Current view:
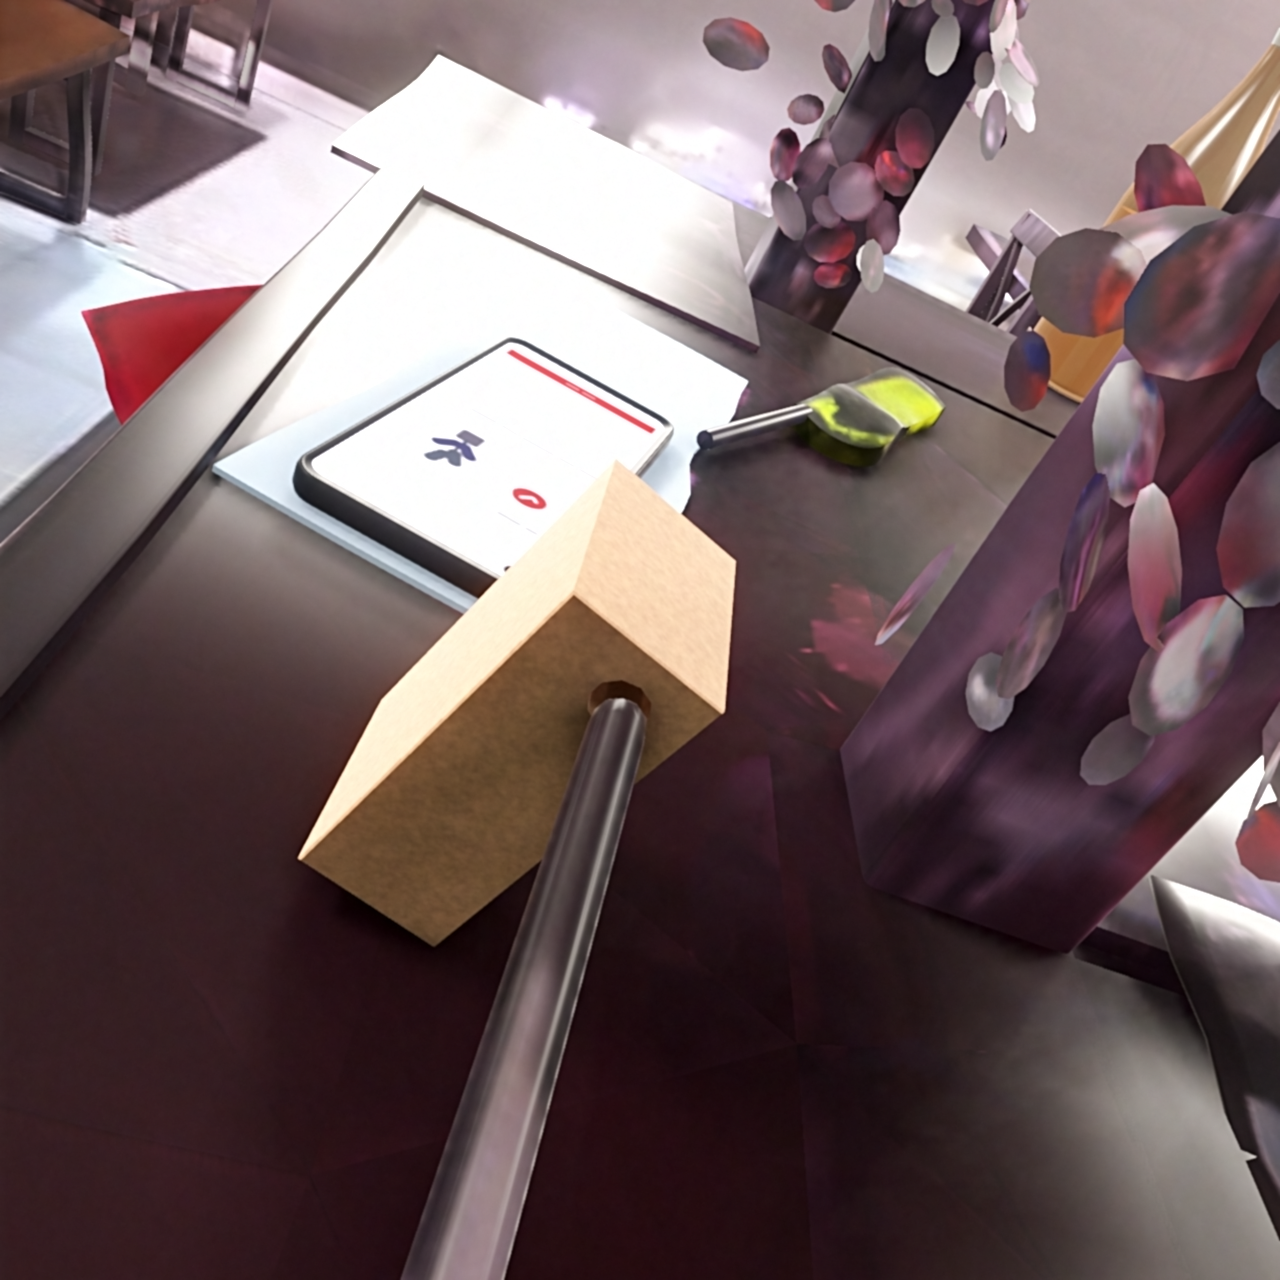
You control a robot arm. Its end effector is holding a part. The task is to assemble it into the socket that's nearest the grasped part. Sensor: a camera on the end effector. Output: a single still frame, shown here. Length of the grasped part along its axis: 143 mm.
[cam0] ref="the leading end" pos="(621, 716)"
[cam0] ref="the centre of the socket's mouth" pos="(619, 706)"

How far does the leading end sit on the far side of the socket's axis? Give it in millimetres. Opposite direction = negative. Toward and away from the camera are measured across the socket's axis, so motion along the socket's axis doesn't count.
0
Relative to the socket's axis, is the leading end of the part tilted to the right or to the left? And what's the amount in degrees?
Right, 3 degrees
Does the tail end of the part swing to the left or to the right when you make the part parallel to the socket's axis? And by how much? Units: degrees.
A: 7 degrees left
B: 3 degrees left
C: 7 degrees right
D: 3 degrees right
D
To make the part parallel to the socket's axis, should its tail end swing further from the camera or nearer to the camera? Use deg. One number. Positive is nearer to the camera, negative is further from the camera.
2
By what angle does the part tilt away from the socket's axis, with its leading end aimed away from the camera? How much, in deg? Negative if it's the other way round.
-2
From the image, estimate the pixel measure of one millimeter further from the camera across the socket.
5.2
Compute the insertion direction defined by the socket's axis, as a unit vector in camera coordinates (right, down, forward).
[0.11, -0.54, 0.84]
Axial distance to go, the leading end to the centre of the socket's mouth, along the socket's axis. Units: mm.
2 mm
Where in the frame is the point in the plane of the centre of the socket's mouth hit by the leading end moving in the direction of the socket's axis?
(623, 707)
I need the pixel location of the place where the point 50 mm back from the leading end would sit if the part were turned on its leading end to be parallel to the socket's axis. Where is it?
(566, 978)
